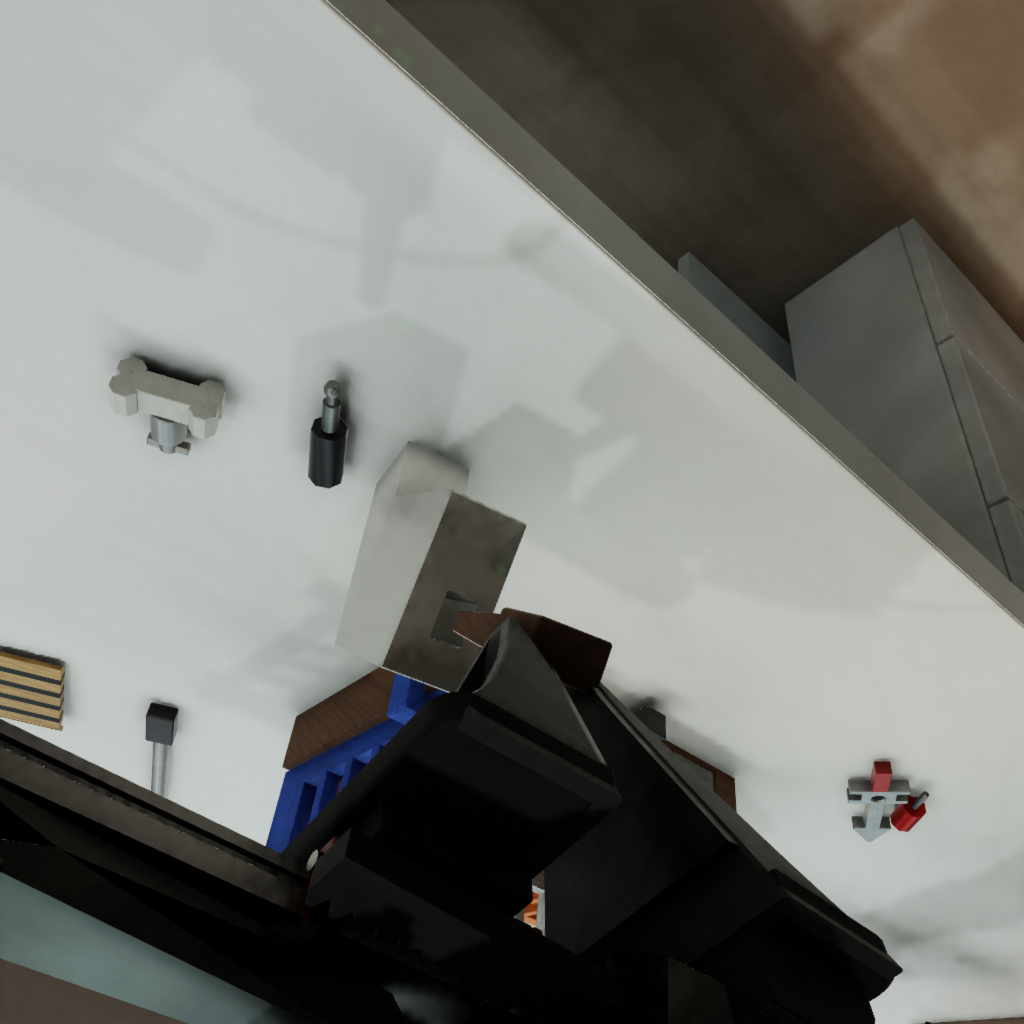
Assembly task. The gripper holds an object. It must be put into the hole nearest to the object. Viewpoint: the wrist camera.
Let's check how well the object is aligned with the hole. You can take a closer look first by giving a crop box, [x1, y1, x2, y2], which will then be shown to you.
[390, 550, 520, 680]
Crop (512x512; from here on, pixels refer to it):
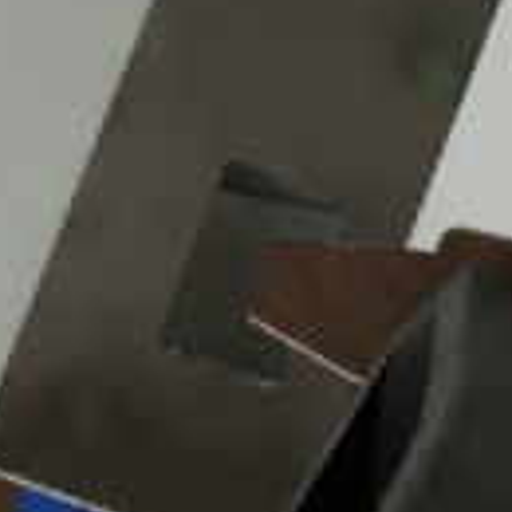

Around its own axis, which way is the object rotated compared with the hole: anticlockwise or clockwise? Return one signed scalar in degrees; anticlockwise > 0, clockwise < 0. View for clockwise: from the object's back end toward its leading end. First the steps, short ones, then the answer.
Across its leading end, its midline runs from (280, 332) to (310, 250)
Matched to the hole, that would run from (279, 331) to (311, 250)
So it's rolled about 1° anticlockwise
So: 1

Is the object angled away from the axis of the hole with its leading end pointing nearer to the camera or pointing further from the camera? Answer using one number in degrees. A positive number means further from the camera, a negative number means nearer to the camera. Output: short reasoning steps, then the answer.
If it were straight, the object would be seen about 21° from end-on
It's seen about 21° from end-on
Its back end leans 21 - 21 = 0°
So: 0

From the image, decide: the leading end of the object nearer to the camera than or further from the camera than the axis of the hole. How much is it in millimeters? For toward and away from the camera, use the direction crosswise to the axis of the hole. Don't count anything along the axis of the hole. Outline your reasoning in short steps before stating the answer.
Leading end at (295, 291), hole at (252, 275)
Gap along the axis ≈ 18.4 mm
Pushed straight in, it lands at (205, 268)
Its miss has a component of 47.0 px nearer to the camera
Scale that way ≈ 13.34 px/mm
Offset = 47.0 / 13.34 = 3.5 mm
So: 3.5 mm nearer

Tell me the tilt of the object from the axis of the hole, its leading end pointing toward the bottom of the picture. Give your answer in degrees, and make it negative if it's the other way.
-1
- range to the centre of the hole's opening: 26.0 cm
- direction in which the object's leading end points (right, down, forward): [-0.39, 0.00, 0.92]
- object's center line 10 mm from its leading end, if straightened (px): (349, 305)
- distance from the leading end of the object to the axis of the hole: 3.5 mm
